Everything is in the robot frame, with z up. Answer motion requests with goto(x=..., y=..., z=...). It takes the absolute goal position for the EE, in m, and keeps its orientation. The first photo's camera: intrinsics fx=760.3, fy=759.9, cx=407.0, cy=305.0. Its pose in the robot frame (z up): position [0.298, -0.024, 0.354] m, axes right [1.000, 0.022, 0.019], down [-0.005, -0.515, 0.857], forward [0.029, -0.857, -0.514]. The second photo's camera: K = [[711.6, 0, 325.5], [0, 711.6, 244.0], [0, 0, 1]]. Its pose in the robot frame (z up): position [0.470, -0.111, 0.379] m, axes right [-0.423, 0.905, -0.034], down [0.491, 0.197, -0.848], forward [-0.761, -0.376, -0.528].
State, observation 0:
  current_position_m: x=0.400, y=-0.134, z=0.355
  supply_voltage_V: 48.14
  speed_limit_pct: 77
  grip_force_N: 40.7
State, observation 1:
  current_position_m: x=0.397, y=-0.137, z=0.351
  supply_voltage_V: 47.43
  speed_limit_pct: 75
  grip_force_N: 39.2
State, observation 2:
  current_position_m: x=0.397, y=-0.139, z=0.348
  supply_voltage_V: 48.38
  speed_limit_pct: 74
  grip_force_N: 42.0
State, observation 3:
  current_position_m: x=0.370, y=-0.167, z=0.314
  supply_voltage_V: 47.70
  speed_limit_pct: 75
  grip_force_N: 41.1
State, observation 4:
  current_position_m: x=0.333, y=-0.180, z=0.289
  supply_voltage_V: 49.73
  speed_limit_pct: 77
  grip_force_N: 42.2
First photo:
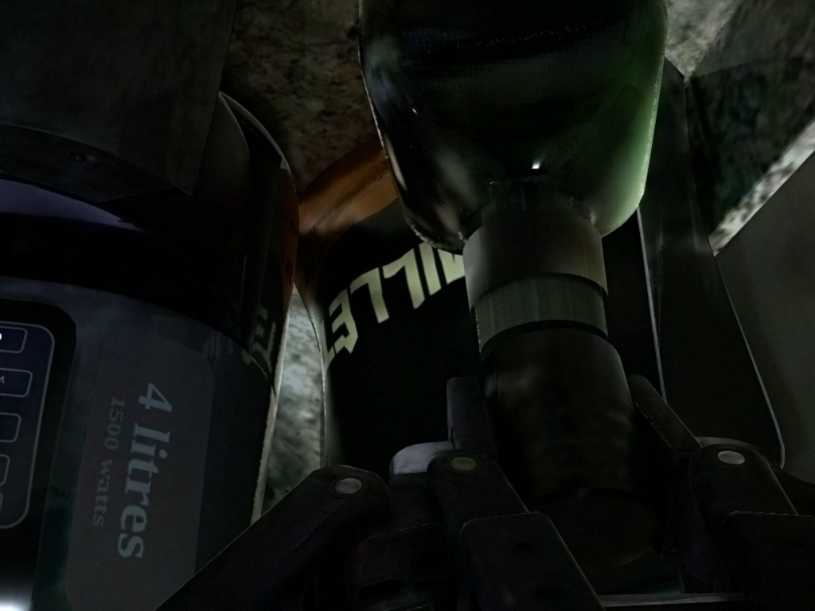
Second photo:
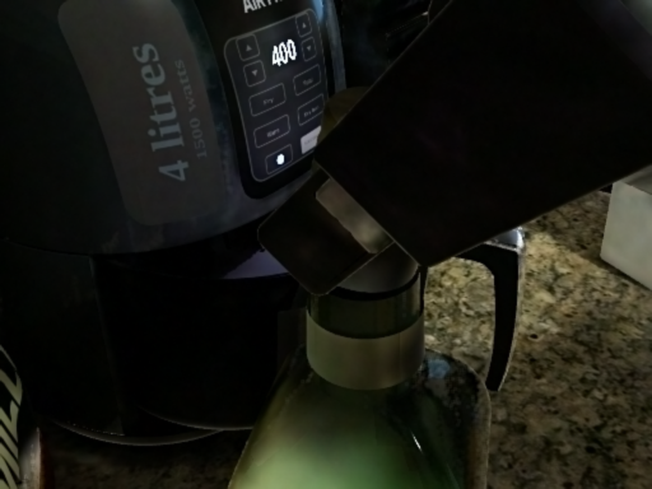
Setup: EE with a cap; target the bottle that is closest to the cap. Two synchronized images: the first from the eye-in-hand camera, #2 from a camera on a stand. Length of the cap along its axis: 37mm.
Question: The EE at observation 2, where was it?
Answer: x=0.397, y=-0.139, z=0.348
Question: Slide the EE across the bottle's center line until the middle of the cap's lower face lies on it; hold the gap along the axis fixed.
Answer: goto(x=0.332, y=-0.178, z=0.289)
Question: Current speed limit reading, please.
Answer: 77%
